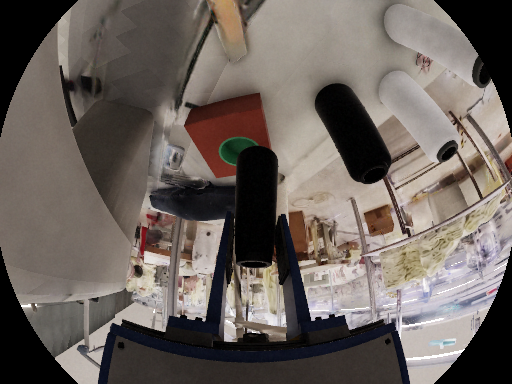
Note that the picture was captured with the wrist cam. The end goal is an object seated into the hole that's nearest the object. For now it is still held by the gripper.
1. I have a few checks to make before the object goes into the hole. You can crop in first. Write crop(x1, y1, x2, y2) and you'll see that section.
crop(140, 90, 350, 300)
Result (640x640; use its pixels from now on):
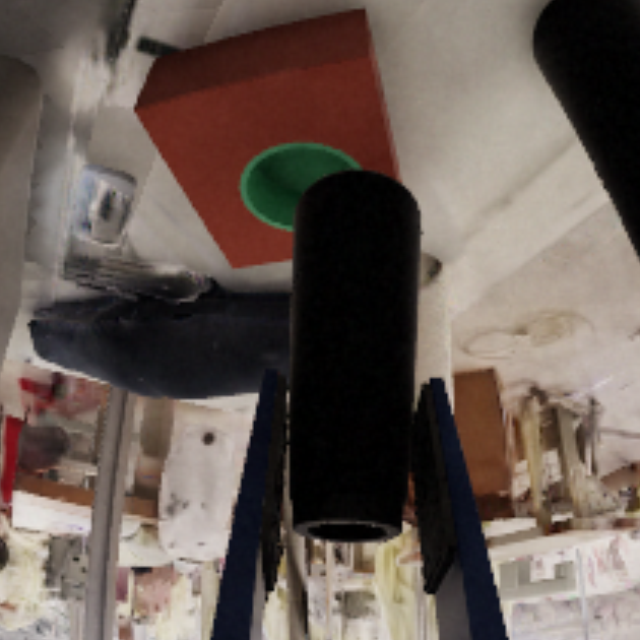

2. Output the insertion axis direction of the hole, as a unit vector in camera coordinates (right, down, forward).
[-0.02, -0.85, 0.52]

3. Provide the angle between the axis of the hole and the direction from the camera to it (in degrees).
46

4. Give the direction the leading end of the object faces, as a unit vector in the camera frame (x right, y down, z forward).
[0.03, -0.81, 0.59]

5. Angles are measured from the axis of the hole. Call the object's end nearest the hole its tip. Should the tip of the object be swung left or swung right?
It should be swung left.

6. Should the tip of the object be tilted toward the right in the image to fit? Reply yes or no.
no

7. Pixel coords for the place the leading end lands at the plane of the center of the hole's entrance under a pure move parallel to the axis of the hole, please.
[356, 172]

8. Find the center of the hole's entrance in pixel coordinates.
[304, 191]

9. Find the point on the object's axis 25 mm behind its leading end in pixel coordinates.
[356, 263]

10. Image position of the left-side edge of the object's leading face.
[299, 209]

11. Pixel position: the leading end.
[358, 212]

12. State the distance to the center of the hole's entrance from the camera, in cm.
22.4 cm

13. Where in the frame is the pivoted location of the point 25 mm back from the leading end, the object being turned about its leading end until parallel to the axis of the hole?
[360, 267]

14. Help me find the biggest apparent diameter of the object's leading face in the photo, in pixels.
118

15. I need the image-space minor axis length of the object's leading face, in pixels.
85

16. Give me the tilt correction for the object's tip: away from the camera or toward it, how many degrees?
Toward the camera, 4°

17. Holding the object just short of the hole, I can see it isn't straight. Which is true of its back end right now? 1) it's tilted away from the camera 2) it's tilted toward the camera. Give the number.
2

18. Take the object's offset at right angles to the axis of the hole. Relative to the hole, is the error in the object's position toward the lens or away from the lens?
Toward the lens

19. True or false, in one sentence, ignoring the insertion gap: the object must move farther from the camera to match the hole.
True, it must move farther from the camera.

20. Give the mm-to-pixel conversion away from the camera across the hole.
1.7
